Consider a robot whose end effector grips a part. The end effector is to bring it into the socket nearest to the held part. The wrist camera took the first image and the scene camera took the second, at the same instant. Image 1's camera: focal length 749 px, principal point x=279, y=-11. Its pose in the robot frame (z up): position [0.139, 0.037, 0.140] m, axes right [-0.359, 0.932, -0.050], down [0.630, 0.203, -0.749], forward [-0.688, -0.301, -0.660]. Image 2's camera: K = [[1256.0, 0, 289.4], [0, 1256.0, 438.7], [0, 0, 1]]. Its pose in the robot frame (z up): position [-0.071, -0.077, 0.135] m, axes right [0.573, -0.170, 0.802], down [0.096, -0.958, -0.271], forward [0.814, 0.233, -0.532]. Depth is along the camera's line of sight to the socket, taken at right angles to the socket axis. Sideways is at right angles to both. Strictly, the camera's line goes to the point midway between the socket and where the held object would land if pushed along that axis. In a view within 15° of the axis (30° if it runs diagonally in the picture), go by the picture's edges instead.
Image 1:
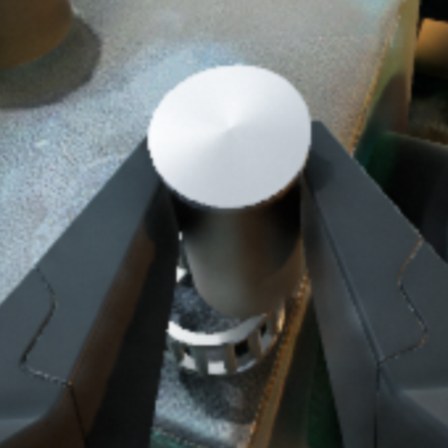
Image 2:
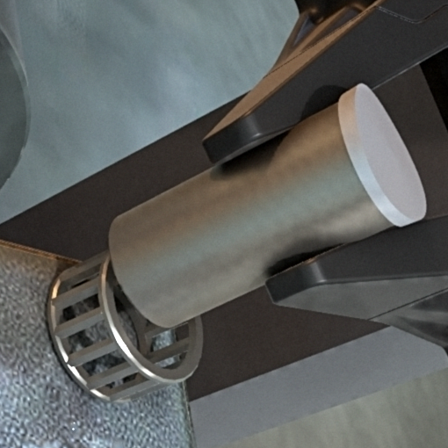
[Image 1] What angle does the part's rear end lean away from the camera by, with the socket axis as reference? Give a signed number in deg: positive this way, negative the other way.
-8
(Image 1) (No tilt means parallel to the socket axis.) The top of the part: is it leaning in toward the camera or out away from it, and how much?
In toward the camera, 8 degrees
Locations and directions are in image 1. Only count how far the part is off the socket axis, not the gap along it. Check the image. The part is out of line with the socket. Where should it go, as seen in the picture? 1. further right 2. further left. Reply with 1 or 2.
2
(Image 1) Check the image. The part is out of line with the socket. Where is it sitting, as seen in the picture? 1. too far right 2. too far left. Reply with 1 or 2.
1
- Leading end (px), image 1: x=246, y=261
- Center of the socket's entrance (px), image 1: x=212, y=277
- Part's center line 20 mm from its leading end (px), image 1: x=240, y=213
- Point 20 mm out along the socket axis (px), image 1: x=198, y=216
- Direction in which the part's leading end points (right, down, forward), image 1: [0.02, 0.66, 0.75]
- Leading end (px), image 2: x=144, y=272
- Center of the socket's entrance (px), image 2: x=156, y=310
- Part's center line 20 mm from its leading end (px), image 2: x=246, y=222
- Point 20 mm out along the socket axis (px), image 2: x=251, y=269
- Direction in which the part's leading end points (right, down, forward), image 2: [-0.84, 0.33, 0.42]
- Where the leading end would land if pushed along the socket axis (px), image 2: x=135, y=276
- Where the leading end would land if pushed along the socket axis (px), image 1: x=247, y=267
